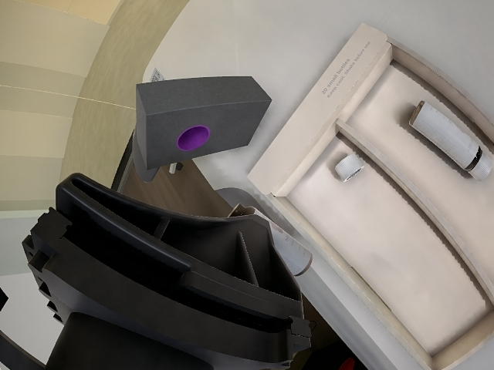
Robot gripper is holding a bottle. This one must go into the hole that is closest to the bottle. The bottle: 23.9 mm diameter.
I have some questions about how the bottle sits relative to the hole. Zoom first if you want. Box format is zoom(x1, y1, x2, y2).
zoom(80, 50, 340, 310)
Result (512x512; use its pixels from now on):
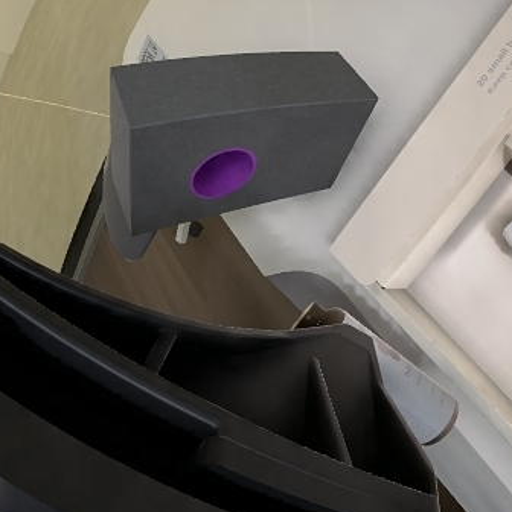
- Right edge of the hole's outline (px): (252, 159)
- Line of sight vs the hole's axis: 54°
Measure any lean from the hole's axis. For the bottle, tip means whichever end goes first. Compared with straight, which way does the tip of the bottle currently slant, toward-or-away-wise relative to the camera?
Toward the camera
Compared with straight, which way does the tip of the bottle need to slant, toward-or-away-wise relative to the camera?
Away from the camera
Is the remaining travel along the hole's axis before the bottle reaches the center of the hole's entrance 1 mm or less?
No
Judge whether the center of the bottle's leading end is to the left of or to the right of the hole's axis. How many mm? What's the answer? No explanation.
0 mm
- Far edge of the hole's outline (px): (231, 190)
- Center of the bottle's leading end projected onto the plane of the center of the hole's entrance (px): (223, 174)
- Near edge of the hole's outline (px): (214, 156)
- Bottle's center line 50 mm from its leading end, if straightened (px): (371, 440)
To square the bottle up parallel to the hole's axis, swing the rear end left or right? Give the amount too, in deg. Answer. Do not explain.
Left, 23°
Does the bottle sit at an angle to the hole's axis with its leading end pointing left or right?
Left
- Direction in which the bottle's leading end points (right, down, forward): [-0.77, -0.63, -0.10]
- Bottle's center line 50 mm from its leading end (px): (403, 396)
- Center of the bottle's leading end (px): (301, 318)
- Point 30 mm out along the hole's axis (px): (252, 228)
